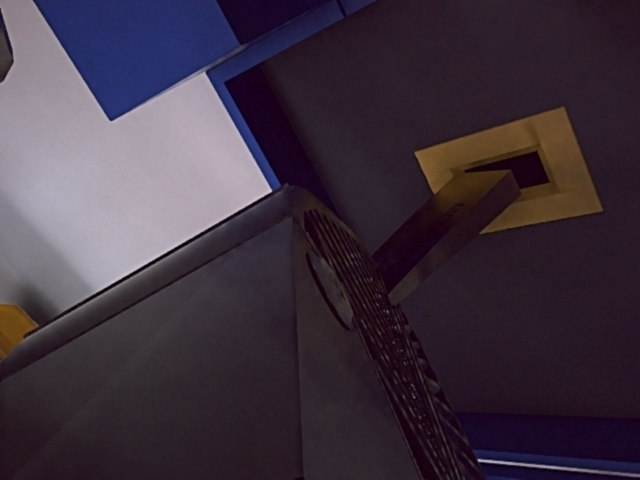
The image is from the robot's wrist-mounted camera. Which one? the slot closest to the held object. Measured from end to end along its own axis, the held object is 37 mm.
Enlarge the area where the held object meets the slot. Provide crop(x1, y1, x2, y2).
crop(340, 80, 620, 360)
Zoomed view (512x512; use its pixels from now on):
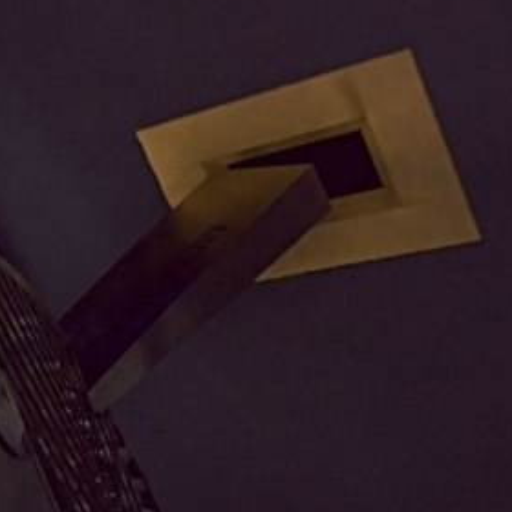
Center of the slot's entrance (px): (297, 183)

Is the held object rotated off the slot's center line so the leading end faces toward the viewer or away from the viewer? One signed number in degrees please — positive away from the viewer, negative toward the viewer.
-18

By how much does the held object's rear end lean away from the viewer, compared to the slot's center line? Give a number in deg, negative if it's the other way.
18
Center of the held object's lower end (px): (270, 188)
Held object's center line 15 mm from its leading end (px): (160, 290)

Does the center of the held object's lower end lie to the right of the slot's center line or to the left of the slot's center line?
Left

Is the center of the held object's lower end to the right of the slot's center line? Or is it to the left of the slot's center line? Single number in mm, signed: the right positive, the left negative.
-2
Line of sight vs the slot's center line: 32 degrees
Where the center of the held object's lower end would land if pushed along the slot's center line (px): (283, 170)
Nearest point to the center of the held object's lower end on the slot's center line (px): (285, 202)

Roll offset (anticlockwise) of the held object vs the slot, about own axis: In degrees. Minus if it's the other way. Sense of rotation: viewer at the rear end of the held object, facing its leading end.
1

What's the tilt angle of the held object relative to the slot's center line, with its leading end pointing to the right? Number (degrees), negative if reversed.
11

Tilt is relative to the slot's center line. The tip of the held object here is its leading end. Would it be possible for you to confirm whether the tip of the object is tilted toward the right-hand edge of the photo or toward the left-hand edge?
It is tilted toward the right-hand edge.

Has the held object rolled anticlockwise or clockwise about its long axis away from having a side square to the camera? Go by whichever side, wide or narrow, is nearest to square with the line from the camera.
Clockwise
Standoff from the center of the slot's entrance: 3 mm

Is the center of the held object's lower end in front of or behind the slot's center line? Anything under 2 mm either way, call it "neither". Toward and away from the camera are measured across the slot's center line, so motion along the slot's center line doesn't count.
neither
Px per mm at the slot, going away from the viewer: 9.8
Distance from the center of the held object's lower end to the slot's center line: 2 mm
